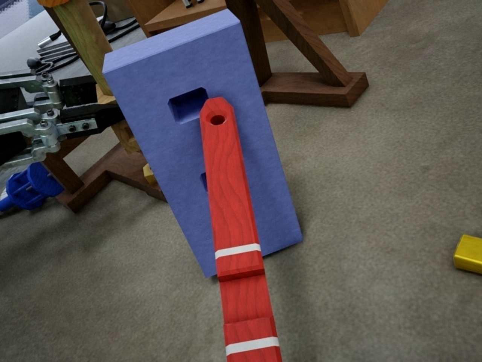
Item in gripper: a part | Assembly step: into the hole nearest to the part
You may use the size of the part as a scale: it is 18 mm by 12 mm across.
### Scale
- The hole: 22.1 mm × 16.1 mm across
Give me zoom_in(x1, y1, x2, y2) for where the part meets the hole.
zoom_in(130, 30, 290, 190)
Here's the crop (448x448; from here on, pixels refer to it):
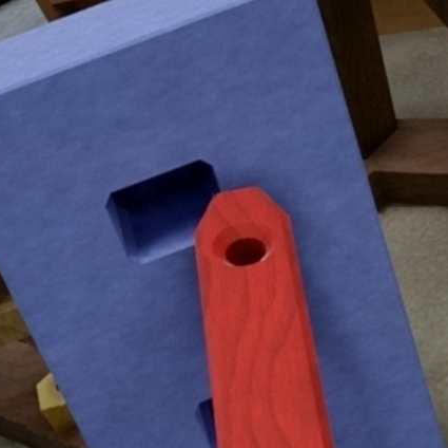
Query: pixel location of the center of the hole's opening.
[169, 213]
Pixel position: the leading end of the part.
[240, 209]
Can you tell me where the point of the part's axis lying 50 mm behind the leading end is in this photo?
[269, 400]
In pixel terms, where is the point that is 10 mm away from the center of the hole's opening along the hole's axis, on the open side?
[176, 232]
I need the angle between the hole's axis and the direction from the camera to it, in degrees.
23 degrees
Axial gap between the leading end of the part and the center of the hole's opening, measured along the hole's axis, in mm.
4.0 mm
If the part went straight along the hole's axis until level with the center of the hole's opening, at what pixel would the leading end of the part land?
[236, 201]
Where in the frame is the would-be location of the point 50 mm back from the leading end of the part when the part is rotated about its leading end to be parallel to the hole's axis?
[292, 325]
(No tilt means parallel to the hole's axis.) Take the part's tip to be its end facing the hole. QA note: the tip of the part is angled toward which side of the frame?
Right
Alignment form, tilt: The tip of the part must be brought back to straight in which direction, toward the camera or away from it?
The tip must be brought back 15° away from the camera.
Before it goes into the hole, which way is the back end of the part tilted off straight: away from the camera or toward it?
The back end is tilted 15° away from the camera.
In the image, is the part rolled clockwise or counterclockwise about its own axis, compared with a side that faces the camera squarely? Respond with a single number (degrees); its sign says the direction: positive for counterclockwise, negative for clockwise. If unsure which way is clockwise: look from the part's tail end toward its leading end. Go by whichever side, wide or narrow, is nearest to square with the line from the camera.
2
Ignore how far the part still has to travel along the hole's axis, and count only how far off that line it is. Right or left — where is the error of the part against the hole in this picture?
Right
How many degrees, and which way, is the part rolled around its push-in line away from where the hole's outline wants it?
7° clockwise.
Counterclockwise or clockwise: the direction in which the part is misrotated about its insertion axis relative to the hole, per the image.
clockwise
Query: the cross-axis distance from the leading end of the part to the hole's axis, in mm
13.3 mm
